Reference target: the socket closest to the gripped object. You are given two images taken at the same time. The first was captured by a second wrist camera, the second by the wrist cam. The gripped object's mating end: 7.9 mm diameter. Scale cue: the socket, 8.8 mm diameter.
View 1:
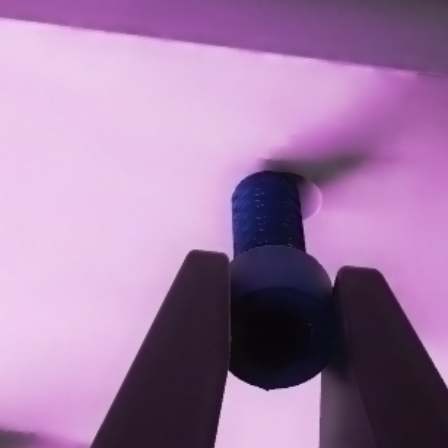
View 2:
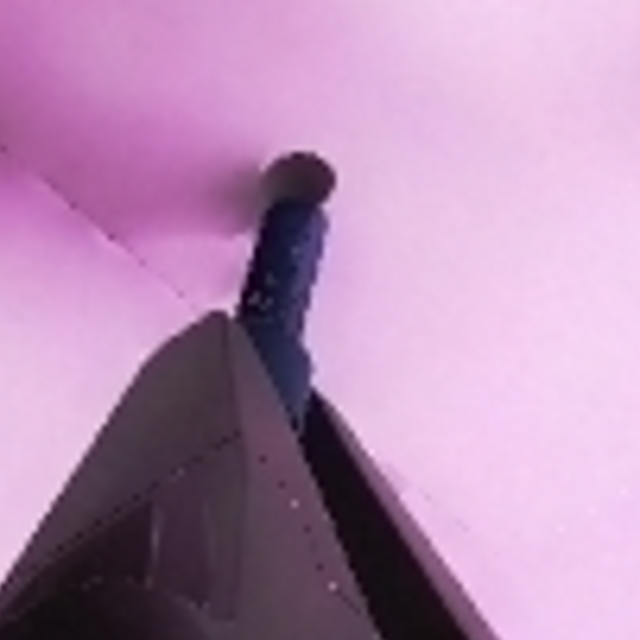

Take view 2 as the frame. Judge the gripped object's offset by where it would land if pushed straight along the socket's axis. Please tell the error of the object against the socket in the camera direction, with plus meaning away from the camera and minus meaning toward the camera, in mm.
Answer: +3.4 mm
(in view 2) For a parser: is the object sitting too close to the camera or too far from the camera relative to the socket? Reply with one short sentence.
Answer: It is too far from the camera.
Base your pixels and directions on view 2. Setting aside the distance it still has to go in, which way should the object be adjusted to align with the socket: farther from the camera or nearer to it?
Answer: Nearer
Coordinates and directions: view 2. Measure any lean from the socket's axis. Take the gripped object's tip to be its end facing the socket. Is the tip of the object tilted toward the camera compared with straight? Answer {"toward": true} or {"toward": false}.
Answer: {"toward": true}
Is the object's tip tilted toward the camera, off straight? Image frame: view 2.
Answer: Yes.
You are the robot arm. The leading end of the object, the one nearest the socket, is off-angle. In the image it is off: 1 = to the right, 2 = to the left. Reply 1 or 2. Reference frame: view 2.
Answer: 1
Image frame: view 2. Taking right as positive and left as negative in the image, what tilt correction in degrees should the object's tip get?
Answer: -14°
